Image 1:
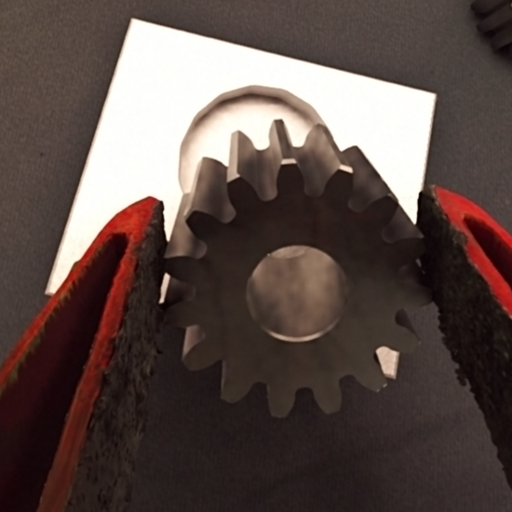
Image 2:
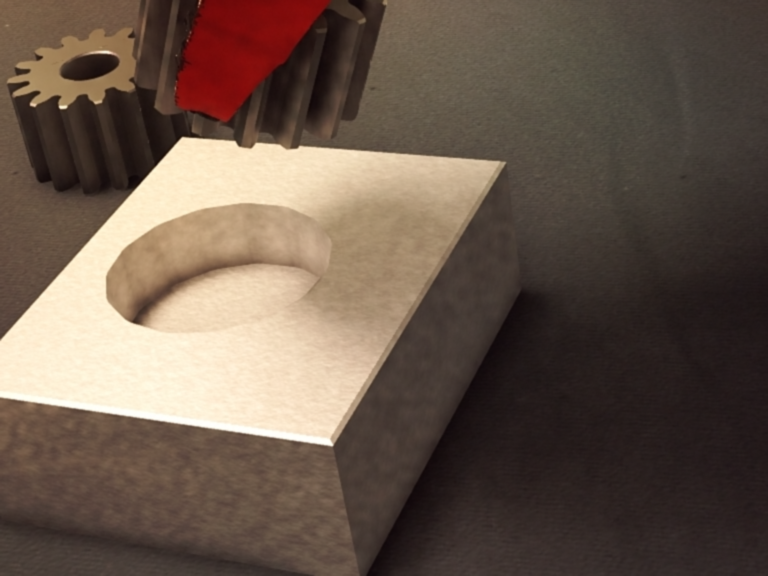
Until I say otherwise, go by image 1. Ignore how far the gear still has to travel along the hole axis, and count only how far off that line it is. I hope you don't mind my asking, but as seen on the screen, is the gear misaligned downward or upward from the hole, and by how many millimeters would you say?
Downward, 13 mm
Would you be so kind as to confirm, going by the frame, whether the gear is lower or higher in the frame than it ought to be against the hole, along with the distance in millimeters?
Lower, 13 mm
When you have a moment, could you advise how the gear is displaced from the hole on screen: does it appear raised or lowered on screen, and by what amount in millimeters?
Lowered, 13 mm
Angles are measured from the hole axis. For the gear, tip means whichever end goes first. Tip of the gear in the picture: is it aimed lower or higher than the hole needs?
higher
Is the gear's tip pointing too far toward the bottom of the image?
No
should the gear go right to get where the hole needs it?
no
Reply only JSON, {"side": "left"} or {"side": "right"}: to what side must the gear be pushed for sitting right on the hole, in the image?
{"side": "left"}
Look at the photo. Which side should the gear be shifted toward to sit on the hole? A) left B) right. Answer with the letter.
A
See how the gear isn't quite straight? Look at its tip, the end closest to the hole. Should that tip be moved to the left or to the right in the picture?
Left
